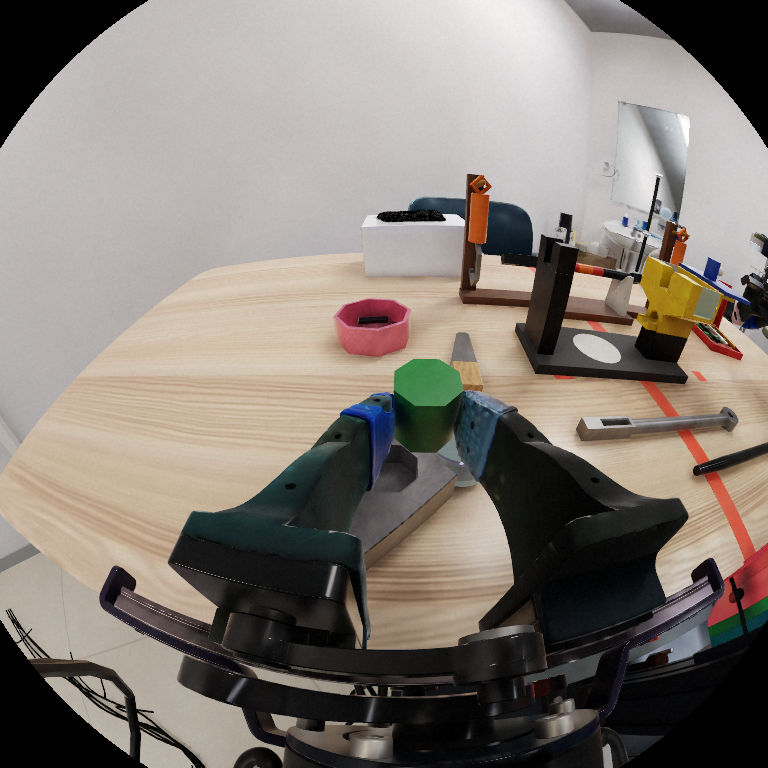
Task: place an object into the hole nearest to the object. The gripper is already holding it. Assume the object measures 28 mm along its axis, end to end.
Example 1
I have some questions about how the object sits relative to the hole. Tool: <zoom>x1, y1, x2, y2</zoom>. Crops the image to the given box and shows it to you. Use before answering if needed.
<zoom>280, 300, 520, 540</zoom>
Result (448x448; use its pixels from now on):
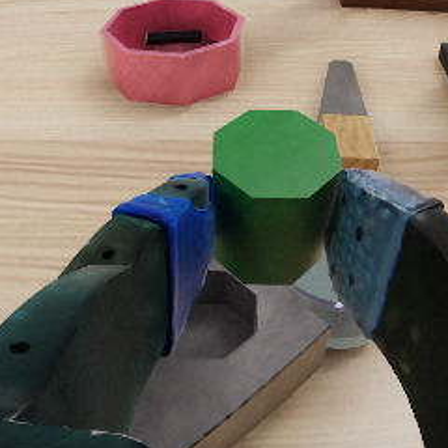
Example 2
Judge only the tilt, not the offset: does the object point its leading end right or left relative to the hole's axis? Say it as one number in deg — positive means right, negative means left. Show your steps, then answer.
Leading end at [266, 240]
20 mm back along its center line: [273, 179]
If it were straight, that would be at [272, 171]
The difference has a component of 1.1 px right
At about 5.0 px/mm, that's 1.1 / 5.0 = 0.2 mm
Its top leans asin(0.2 / 20) = 1° that way, so its leading end points left
So: -1
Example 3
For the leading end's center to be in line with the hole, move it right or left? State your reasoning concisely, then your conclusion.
Leading end at [266, 240], hole at [202, 311]
Gap along the axis ≈ 29.8 mm
Pushed straight in, it lands at [259, 318]
Its miss has a component of 57.7 px right
Scale that way ≈ 3.83 px/mm
Offset = 57.7 / 3.83 = 15.1 mm
So: left
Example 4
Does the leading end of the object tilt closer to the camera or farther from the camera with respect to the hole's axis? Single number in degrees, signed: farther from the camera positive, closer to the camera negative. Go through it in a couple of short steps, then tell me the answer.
If it were straight, the object would be seen about 44° from end-on
It's seen about 37° from end-on
Its top leans 44 - 37 = 7° closer to the camera, so its leading end points farther from the camera
So: 7
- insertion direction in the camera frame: [0.03, 0.79, 0.62]
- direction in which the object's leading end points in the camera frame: [0.02, 0.71, 0.70]
